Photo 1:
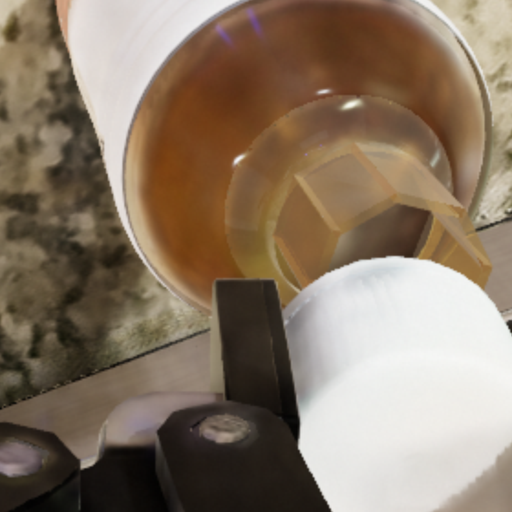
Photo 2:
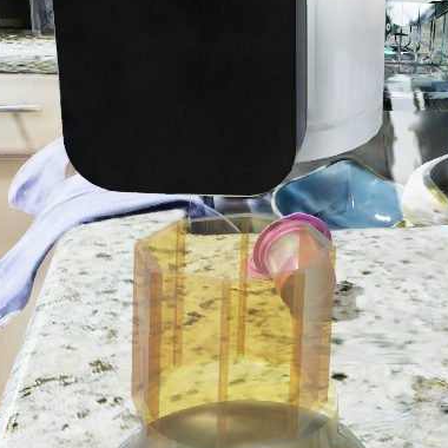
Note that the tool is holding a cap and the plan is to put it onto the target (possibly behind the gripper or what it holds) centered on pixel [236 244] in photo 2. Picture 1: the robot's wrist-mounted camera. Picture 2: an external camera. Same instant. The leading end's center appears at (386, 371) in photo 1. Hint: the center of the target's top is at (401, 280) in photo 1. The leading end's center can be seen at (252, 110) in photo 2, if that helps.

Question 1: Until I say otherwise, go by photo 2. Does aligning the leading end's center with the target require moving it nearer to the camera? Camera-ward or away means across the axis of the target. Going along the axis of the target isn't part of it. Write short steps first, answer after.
Photo 2: leading end at (252, 110), target at (236, 244)
Photo 1: leading end at (386, 371), target at (401, 280)
Let g be the gap along the axis, d the offset away from photo 2's camera, and s the offset to the right in photo 2
s ≈ 1.3 mm
In photo 2 it looks 15.6 mm out along the axis: 0.93 g + 0.36 d = 15.6
In photo 1 it looks -7.8 mm across the axis (right is positive): 0.9 d - 0.44 s = -7.8
Solving: g = 19.9 mm, d = -8.0 mm
So: no
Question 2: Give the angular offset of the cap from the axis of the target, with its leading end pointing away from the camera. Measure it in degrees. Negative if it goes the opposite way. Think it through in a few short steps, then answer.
Leading end at (252, 110)
10 mm back along its center line: (256, 29)
If it were straight, that would be at (255, 26)
The difference has a component of 1.8 px nearer to the camera
At about 1.16 px/mm, that's 1.8 / 1.16 = 1.6 mm
Its rear end leans asin(1.6 / 10) = 9° that way, so its leading end points further from the camera
So: 9
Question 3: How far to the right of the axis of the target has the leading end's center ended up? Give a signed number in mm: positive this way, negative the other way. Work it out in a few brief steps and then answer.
Leading end at (252, 110), target at (236, 244)
Gap along the axis ≈ 19.8 mm
Pushed straight on, it lands at (245, 268)
Its miss has a component of 10.4 px to the right
Scale that way ≈ 8.26 px/mm
Offset = 10.4 / 8.26 = 1.3 mm
So: 1.3
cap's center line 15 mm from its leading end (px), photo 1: (405, 437)
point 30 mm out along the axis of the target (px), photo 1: (480, 385)
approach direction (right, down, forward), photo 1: [-0.16, -0.39, 0.91]
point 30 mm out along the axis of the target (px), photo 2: (245, 15)
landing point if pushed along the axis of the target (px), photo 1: (343, 303)
